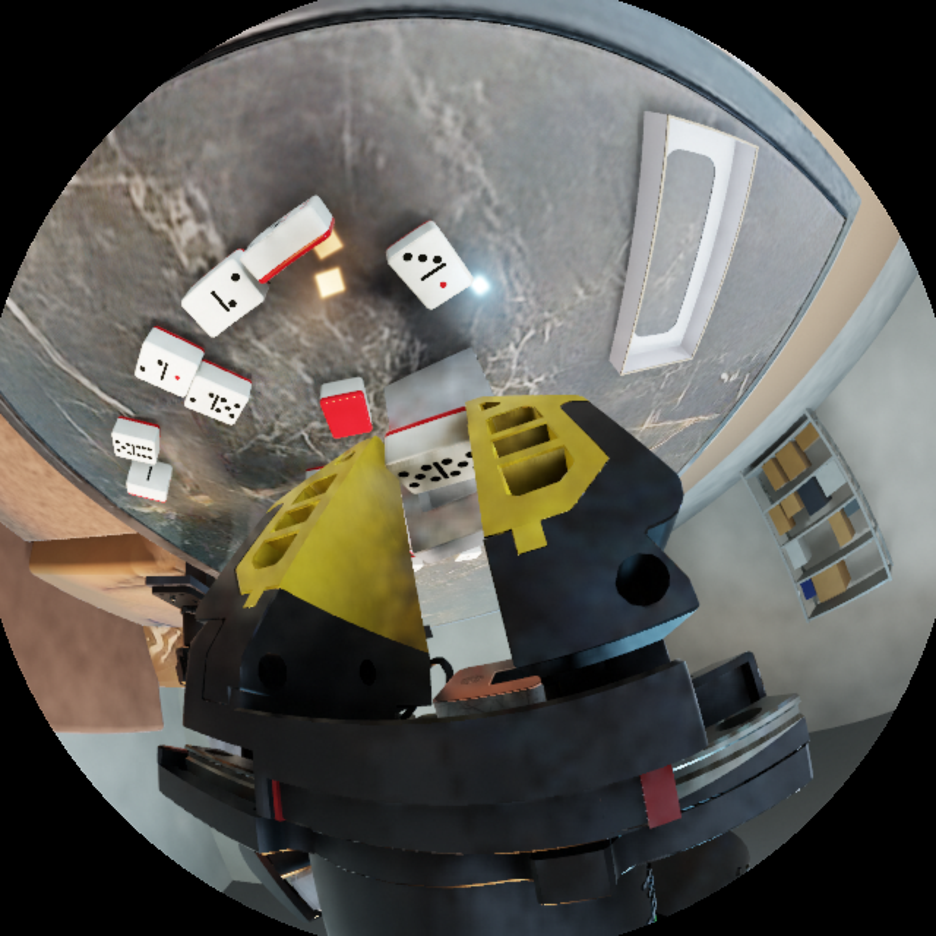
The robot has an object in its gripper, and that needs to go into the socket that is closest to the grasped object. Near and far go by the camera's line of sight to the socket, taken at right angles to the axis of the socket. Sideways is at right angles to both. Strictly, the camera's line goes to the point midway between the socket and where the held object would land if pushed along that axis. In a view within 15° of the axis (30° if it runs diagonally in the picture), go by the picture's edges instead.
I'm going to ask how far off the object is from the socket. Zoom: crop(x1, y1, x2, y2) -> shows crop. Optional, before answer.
crop(380, 390, 580, 590)
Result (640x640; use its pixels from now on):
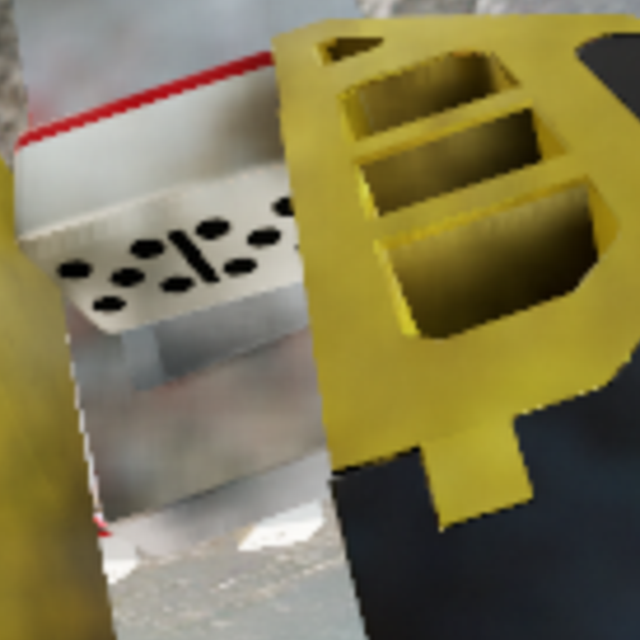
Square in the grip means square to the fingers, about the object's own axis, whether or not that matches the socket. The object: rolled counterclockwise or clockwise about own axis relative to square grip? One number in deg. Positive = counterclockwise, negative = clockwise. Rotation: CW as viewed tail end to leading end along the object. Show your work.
Across its leading end, its midline runs from [103, 286] to [351, 214]
Square in the fingers, that would run from [103, 291] to [350, 209]
So it's rolled about 2° clockwise
So: -2
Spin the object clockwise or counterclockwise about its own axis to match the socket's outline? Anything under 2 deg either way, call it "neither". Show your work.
Across its leading end, its midline runs from [103, 286] to [351, 214]
Matched to the socket, that would run from [105, 299] to [347, 201]
So it's rolled about 7° clockwise
So: Counterclockwise
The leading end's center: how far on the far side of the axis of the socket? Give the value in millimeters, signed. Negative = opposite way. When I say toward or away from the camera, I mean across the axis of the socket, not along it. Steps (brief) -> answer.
Leading end at [224, 251], socket at [243, 280]
Gap along the axis ≈ 13.3 mm
Pushed straight in, it lands at [263, 300]
Its miss has a component of 28.6 px toward the camera
Scale that way ≈ 7.22 px/mm
Offset = 28.6 / 7.22 = 4.0 mm
So: -4.0
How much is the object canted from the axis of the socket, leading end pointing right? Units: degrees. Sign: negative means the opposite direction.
-2
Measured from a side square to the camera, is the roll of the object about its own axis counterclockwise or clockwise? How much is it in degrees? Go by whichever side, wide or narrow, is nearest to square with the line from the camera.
23 deg clockwise
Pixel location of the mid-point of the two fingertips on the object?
[152, 135]
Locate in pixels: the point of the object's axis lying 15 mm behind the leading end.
[172, 179]
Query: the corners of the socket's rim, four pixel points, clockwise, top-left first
[106, 270], [351, 167], [397, 290], [133, 395]
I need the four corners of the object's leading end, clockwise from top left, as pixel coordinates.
[99, 236], [340, 163], [363, 268], [107, 340]
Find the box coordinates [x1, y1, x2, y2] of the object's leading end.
[99, 163, 363, 340]
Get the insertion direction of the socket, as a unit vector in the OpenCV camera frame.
[0.31, 0.43, 0.85]
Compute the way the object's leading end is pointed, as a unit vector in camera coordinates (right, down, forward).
[0.29, 0.46, 0.84]
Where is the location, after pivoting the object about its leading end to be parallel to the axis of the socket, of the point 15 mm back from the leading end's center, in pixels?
[169, 183]
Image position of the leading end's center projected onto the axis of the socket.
[202, 229]
